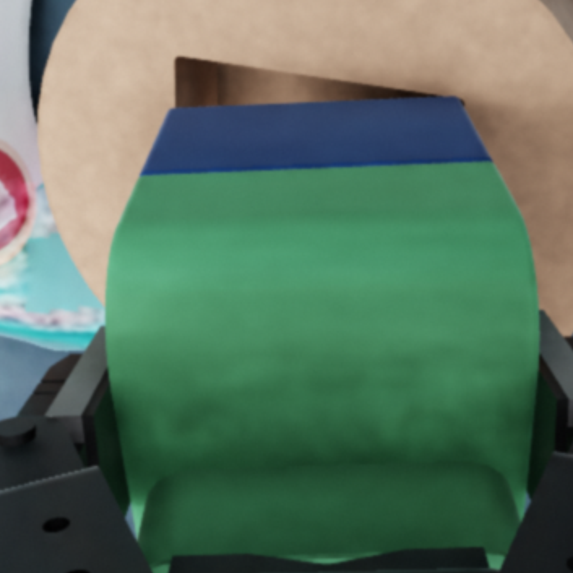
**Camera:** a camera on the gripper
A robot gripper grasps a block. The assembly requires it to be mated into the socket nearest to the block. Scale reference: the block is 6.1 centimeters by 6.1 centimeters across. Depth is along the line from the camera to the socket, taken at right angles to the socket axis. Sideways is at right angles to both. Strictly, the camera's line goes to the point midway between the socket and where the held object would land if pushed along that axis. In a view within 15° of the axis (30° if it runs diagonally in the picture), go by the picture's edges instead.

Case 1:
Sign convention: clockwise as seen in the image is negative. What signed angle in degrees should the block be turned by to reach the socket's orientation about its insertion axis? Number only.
-6

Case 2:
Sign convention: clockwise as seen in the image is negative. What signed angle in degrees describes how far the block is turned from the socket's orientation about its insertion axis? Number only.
6

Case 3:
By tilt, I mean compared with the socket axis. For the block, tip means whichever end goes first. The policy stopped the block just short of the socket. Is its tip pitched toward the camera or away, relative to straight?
Its tip is pitched away from the camera.

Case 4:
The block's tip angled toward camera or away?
away
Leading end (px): [317, 232]
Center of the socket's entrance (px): [306, 207]
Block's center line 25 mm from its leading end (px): [319, 286]
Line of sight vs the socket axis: 32 degrees
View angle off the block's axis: 25 degrees
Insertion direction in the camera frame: [0.26, -0.52, 0.81]
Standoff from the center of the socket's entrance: 9.8 mm
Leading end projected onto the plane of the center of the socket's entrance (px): [327, 212]
